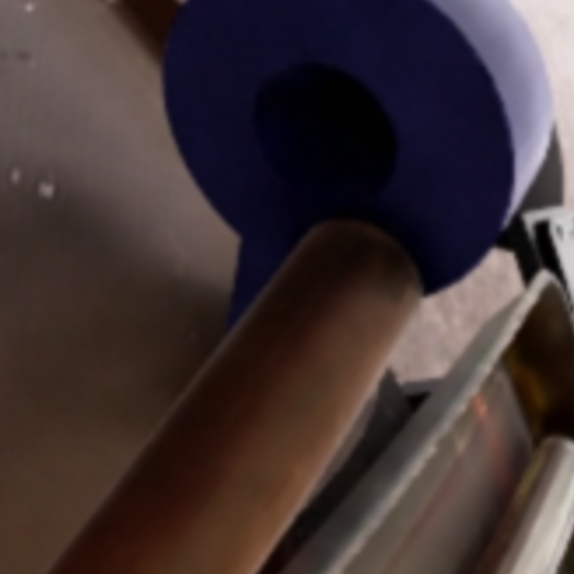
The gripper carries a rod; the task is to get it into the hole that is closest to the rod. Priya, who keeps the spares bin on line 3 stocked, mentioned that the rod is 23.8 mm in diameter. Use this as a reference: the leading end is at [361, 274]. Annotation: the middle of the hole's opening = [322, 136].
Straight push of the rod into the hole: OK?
No. Swing the rod's back end 4.7 deg toward the top of the picture, pivoting on its leading end. Move the rod 21.6 mm toward the top of the picture and 13.0 mm nearer to the camera. Then push it straight in.
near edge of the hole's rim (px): [366, 88]
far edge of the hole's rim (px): [283, 180]
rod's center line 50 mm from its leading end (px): [237, 457]
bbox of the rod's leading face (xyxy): [302, 215, 423, 329]
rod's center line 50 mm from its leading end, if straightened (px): [212, 437]
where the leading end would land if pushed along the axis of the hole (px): [368, 266]
